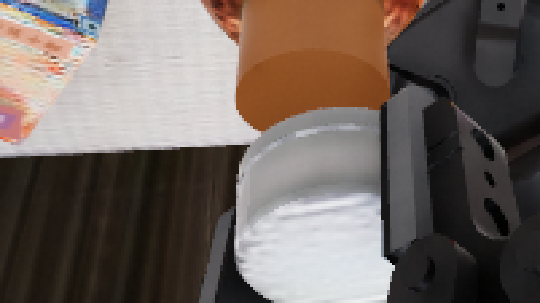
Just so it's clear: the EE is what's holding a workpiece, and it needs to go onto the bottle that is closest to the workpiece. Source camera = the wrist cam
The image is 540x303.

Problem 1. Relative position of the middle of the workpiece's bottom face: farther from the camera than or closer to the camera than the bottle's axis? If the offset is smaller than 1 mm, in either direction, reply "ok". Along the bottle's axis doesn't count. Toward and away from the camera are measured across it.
ok
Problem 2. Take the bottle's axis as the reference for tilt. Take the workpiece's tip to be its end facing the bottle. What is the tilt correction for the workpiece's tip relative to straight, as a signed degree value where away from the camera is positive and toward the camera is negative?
-7°
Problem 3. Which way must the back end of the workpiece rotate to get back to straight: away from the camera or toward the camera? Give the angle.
Away from the camera, 7°
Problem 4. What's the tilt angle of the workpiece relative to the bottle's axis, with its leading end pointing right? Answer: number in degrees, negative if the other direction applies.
0
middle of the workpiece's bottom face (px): (341,177)
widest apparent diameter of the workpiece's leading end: 203 px
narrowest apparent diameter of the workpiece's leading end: 129 px
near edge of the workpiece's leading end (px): (340,106)
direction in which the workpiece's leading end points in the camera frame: [-0.07, -0.65, 0.75]
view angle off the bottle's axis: 52°
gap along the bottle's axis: 20.0 mm
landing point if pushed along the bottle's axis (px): (337,99)
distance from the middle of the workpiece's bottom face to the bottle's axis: 5.4 mm
